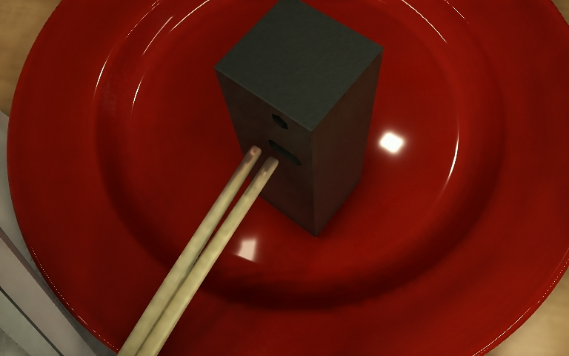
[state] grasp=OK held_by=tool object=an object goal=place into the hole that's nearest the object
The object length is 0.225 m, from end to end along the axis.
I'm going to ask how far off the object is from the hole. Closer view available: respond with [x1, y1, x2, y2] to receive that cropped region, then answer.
[170, 100, 330, 260]
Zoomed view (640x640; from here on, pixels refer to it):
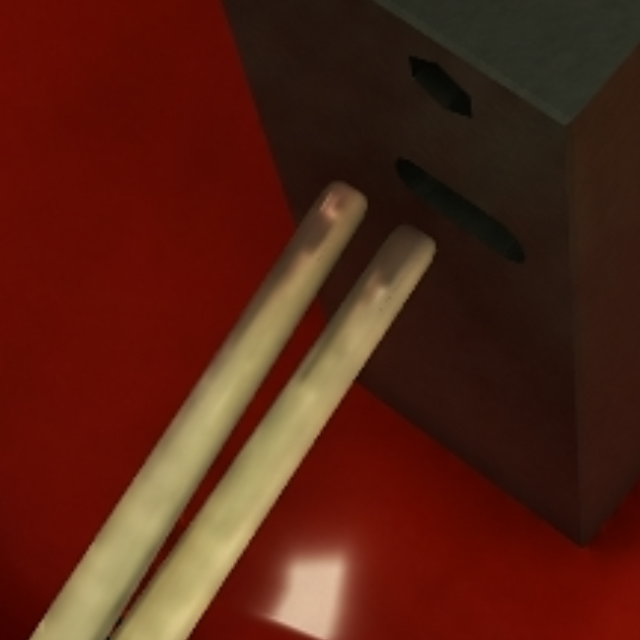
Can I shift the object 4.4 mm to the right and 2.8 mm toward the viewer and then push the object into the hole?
Not yet. Tilt the object's tail end 8° to the left and 16° toward the viewer, pivoting on its leading end. Then make that move, and guide it straight in.
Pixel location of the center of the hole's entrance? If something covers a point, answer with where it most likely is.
(459, 210)
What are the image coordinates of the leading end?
(387, 209)
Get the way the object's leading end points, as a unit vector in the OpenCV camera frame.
[0.54, -0.84, -0.01]
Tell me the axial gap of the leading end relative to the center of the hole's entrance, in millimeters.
3.0 mm
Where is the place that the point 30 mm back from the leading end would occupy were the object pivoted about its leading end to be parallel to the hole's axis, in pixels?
(134, 496)
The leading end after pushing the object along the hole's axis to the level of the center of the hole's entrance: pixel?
(411, 182)
